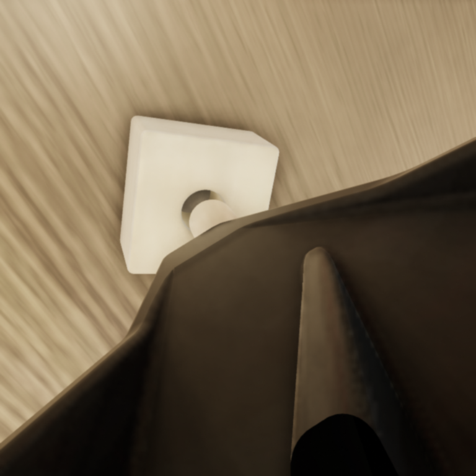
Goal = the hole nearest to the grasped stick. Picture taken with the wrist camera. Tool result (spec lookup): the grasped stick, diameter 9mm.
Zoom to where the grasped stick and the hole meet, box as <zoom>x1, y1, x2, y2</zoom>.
<zoom>150, 180, 250, 280</zoom>
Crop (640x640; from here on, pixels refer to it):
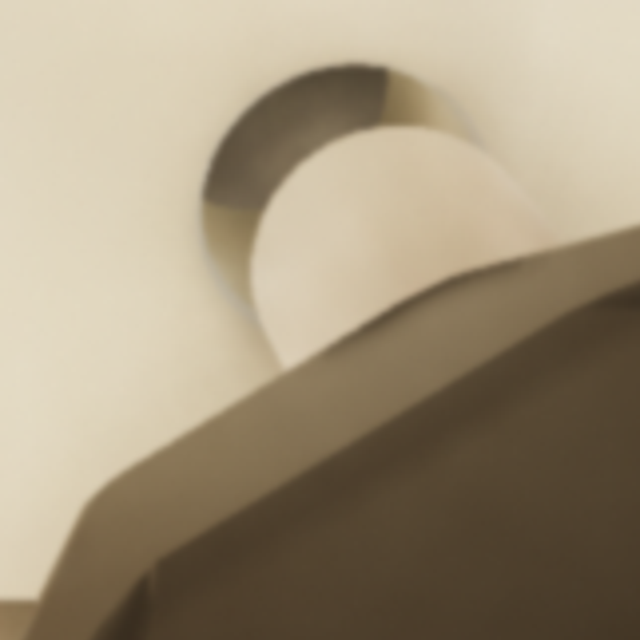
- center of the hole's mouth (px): x=349, y=209
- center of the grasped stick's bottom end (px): x=391, y=261
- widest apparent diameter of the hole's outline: 293 px
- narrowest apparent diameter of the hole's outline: 264 px
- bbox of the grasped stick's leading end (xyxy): [248, 122, 531, 397]
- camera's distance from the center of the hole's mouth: 10.9 cm
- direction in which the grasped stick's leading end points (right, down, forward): [-0.24, -0.32, 0.92]
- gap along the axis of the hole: 4.5 mm
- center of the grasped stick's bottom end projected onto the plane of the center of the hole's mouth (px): x=356, y=213
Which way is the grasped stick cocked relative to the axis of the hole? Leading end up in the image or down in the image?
down
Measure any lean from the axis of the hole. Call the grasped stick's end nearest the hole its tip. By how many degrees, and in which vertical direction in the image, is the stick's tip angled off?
4° down
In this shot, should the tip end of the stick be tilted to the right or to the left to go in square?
It should be tilted to the left.
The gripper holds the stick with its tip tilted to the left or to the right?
The tip is tilted to the right.
